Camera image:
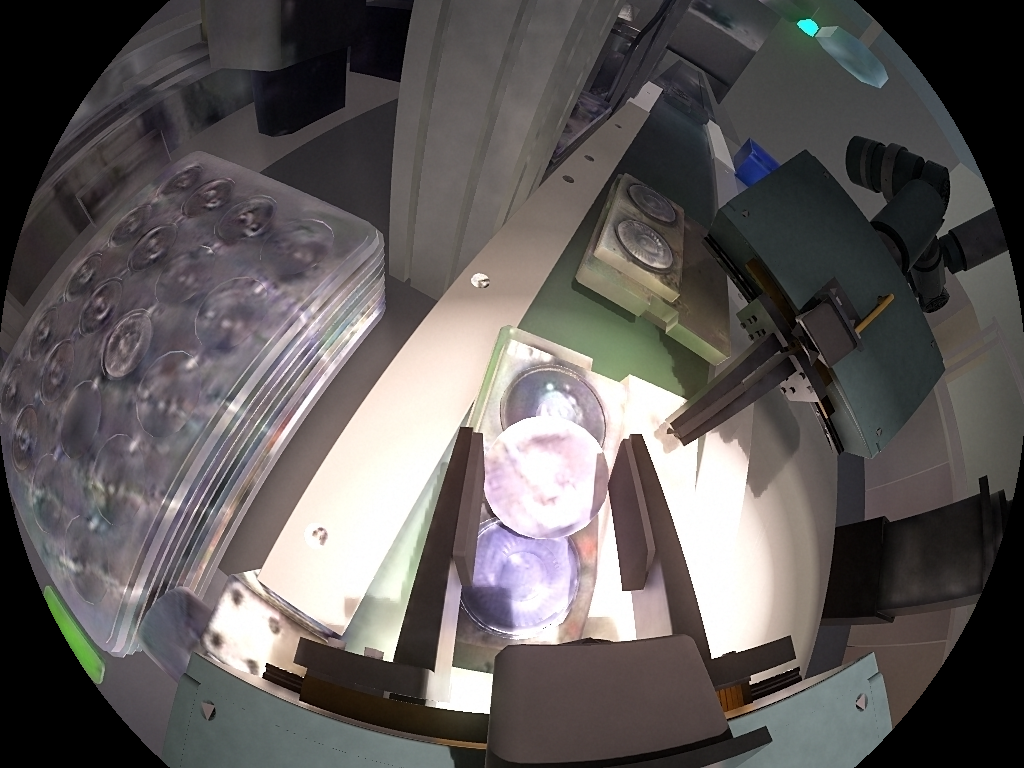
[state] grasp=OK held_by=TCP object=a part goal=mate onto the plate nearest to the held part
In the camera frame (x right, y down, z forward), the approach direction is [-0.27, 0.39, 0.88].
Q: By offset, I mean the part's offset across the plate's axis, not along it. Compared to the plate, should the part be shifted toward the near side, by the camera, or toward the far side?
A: Toward the far side, 1.2 mm.
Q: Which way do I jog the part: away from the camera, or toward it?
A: away
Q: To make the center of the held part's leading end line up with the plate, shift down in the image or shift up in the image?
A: Down
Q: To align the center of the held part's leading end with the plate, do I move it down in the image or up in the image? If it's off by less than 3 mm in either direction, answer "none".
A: Down
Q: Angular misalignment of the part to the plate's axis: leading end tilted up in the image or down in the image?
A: Down
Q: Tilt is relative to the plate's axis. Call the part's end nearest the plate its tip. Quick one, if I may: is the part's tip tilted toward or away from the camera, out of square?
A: Away
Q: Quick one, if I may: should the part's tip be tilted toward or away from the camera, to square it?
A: Toward
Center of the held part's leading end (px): (546, 475)
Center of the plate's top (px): (542, 496)
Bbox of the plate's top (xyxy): [417, 336, 629, 659]
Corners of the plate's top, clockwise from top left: (507, 336), (629, 384), (577, 659), (417, 632)
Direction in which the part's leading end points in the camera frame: [0.01, 0.44, 0.90]
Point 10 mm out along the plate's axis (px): (552, 493)
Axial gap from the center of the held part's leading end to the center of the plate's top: 13.4 mm
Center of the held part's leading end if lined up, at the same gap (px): (556, 492)
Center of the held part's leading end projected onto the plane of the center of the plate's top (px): (534, 481)
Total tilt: 17°
